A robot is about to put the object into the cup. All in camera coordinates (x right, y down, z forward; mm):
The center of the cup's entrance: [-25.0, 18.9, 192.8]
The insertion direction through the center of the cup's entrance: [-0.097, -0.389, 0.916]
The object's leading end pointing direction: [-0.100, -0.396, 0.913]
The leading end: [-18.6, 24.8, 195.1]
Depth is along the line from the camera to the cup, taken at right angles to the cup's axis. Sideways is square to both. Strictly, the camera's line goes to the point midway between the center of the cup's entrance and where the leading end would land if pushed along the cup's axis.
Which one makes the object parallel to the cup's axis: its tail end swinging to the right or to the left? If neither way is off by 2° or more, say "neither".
neither
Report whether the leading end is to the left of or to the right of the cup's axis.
Right
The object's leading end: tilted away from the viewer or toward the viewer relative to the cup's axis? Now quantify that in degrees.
0°
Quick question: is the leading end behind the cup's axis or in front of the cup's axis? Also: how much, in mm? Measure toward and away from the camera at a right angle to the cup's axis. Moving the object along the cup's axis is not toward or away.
6 mm behind
